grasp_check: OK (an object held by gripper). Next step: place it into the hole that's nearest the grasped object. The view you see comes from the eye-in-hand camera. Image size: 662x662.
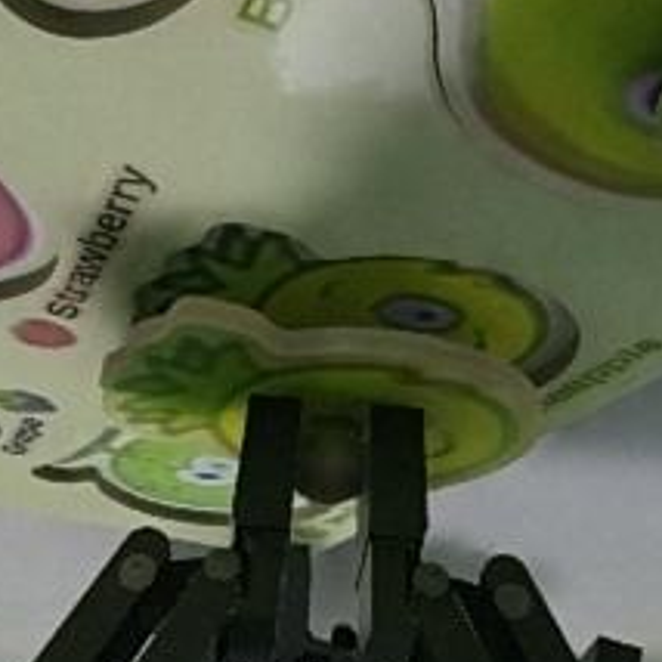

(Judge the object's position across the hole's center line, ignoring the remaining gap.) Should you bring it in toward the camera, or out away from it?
In toward the camera
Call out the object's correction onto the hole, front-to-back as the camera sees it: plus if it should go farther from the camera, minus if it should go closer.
-5.3 mm
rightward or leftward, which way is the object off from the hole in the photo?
leftward
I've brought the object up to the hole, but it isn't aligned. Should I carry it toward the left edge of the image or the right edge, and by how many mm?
The right edge, 4.5 mm
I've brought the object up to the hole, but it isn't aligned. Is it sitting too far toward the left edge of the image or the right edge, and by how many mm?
The left edge, 4.5 mm
